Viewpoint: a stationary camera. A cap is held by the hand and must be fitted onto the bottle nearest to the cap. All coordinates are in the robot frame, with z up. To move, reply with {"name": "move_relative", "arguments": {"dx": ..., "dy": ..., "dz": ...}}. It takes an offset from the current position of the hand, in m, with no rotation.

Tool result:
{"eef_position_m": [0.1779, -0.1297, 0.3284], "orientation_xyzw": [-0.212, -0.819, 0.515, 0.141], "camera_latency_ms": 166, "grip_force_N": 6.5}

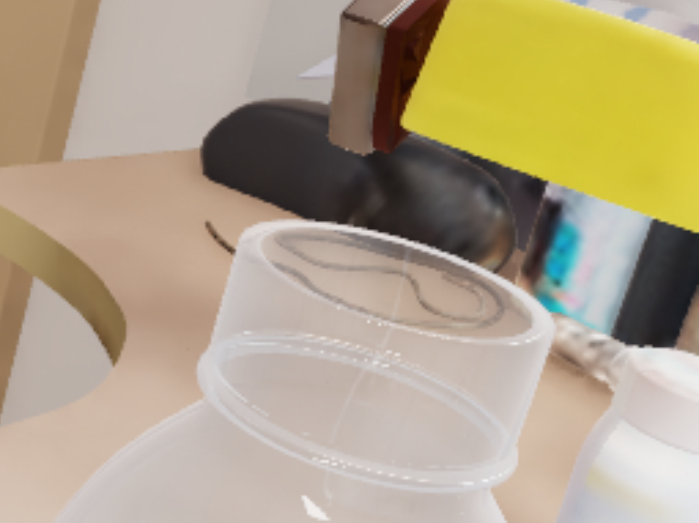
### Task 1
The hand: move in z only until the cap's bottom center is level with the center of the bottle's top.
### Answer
{"name": "move_relative", "arguments": {"dx": 0.0000, "dy": 0.0000, "dz": -0.0171}}

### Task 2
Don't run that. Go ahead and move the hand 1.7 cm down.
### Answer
{"name": "move_relative", "arguments": {"dx": 0.0000, "dy": 0.0000, "dz": -0.0170}}
